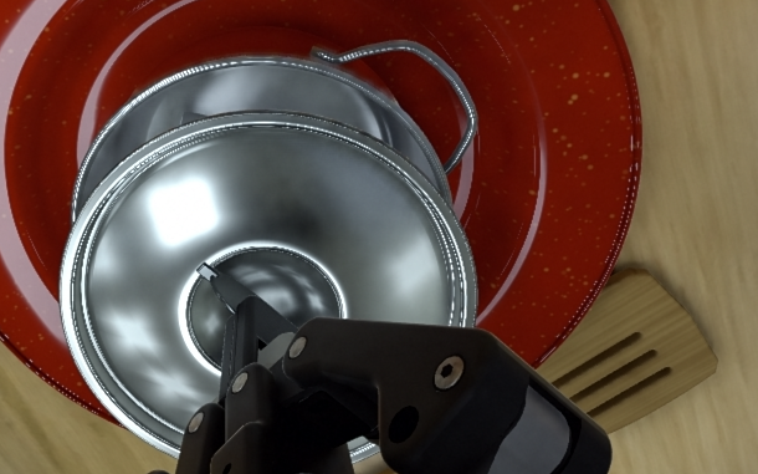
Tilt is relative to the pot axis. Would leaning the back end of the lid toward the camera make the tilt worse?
Yes
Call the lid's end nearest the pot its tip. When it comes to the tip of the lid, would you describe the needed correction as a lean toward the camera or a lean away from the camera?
Toward
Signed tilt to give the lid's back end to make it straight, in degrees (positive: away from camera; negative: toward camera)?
+6°
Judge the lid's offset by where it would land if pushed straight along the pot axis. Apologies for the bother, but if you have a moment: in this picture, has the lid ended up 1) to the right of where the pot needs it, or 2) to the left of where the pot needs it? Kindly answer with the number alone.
1
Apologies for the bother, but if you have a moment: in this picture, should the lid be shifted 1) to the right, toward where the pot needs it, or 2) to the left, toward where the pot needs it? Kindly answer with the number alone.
2
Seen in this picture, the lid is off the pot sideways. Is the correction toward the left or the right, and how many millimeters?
Toward the left, 2 mm
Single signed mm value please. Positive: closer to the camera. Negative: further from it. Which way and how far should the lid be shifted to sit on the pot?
11
